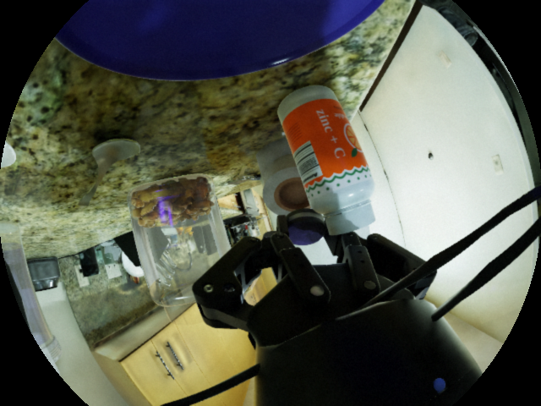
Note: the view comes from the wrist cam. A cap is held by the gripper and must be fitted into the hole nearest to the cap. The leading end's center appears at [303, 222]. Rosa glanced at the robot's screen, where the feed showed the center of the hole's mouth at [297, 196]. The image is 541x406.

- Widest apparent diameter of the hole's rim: 38 px
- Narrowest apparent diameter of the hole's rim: 28 px
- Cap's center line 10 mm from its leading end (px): [304, 230]
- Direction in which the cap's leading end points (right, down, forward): [0.02, -0.70, 0.71]
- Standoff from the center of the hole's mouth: 32 mm
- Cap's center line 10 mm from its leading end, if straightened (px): [304, 230]
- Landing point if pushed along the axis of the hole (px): [300, 199]

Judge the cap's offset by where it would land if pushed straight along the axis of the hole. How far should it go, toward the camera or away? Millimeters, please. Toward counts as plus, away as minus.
+6 mm

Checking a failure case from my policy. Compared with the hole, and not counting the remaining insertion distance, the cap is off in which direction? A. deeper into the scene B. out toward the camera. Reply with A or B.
A
